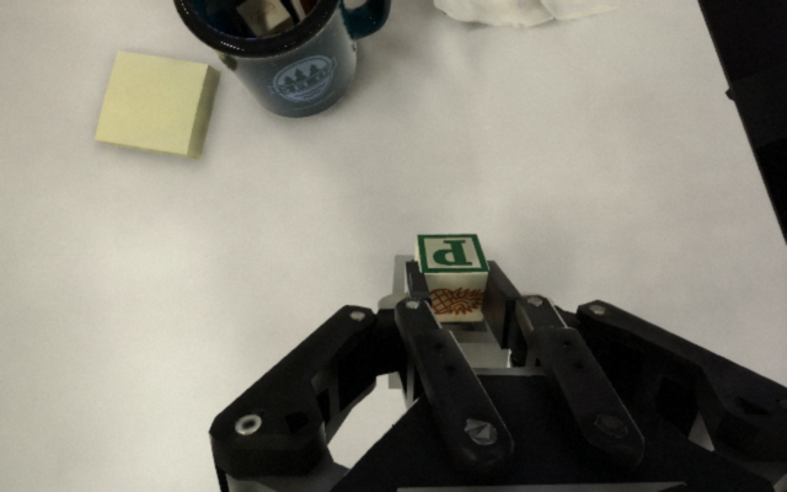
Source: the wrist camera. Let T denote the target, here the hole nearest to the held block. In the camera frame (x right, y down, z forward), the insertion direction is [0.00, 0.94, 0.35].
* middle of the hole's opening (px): [446, 311]
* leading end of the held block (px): [445, 300]
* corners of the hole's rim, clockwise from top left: [411, 294], [475, 296], [488, 331], [412, 330]
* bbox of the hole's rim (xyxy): [411, 294, 488, 331]
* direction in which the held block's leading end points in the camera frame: [0.00, 0.81, 0.58]
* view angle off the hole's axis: 60 degrees
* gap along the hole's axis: 5 mm
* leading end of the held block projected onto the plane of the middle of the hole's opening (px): [445, 309]
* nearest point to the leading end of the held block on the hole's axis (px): [447, 302]
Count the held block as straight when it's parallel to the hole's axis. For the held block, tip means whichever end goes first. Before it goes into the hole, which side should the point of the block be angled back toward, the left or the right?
It should be angled back toward the right.
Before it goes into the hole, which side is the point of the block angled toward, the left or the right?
It's angled toward the left.
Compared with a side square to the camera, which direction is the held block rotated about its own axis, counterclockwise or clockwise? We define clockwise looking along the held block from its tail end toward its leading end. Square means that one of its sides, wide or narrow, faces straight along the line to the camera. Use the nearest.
counterclockwise
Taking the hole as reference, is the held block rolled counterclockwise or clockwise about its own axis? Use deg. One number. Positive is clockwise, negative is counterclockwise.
-3
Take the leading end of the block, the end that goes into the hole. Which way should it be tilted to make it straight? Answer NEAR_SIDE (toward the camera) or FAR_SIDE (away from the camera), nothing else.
NEAR_SIDE
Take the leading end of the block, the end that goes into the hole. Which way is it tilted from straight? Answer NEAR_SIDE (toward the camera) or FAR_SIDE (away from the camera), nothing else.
FAR_SIDE
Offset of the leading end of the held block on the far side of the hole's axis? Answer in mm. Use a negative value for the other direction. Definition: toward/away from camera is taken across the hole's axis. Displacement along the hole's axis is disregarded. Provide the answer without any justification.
2
